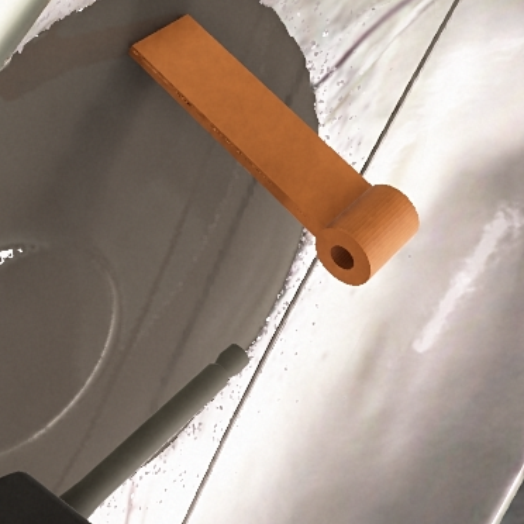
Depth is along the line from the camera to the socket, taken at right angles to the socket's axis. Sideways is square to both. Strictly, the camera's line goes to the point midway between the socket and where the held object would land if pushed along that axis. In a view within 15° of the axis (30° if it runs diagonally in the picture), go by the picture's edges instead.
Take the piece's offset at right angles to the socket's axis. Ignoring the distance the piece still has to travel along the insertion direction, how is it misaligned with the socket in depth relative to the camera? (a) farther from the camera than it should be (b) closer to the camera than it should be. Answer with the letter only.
b
